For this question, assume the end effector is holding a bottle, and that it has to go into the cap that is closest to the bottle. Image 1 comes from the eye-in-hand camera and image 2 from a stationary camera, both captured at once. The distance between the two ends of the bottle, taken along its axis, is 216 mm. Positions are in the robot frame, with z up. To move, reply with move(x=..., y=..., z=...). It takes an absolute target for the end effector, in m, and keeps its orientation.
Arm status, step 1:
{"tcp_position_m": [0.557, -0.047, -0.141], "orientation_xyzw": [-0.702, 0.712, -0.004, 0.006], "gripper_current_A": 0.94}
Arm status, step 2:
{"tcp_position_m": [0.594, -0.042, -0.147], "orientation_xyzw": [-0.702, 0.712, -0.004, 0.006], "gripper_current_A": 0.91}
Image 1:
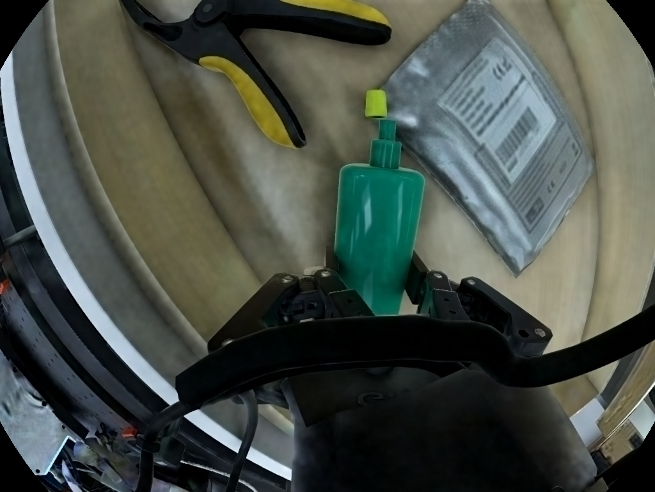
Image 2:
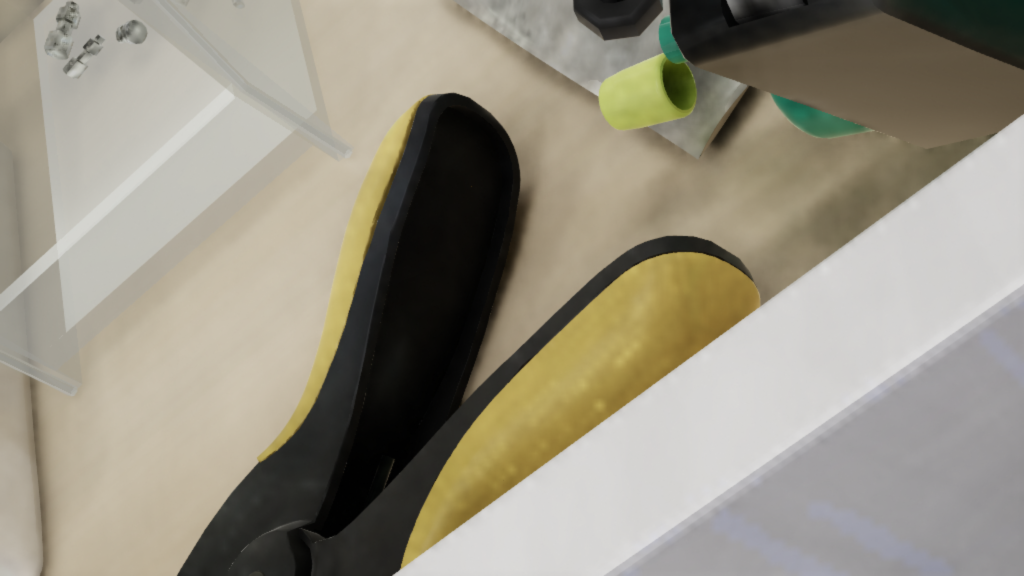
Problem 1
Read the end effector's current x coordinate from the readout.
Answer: 0.594
